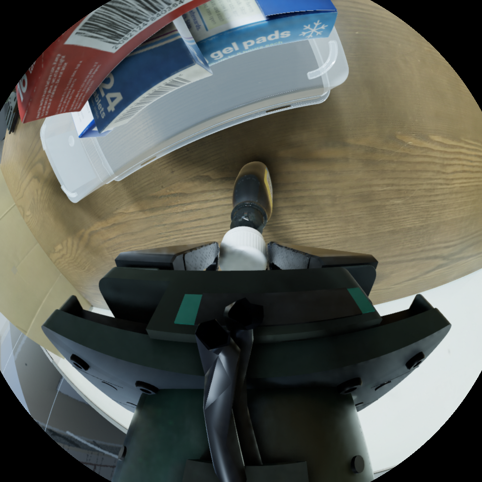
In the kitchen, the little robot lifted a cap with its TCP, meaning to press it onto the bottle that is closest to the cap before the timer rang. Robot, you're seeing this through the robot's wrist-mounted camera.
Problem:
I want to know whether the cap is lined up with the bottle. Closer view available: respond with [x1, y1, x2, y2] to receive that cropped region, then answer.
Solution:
[180, 190, 280, 290]
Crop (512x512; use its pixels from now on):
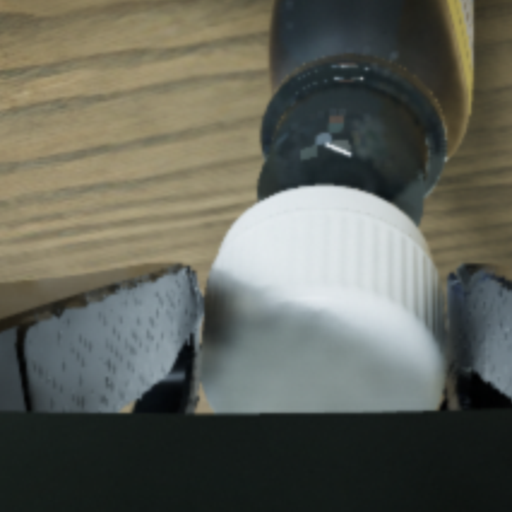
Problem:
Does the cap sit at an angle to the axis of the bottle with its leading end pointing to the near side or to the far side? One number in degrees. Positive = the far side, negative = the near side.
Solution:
1
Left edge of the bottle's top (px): (256, 181)
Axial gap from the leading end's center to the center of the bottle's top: 13.4 mm
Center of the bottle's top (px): (339, 201)
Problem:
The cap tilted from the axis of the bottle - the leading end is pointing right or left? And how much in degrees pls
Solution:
Left, 7 degrees
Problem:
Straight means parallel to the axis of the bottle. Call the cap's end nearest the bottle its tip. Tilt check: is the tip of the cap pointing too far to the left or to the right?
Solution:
left
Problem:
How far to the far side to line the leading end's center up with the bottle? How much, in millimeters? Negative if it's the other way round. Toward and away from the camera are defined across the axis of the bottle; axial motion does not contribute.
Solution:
-2.4
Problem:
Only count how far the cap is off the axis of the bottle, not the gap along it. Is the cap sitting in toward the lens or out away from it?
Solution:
out
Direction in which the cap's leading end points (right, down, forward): [0.03, -0.62, 0.78]
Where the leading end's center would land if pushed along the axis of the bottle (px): (338, 215)
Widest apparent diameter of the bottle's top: 169 px
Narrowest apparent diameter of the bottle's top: 135 px
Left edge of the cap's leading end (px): (217, 257)
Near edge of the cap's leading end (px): (345, 184)
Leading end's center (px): (325, 273)
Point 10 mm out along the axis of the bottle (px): (329, 243)
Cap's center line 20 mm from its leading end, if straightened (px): (300, 379)
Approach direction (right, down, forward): [0.16, -0.62, 0.77]
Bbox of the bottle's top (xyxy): [256, 128, 424, 266]
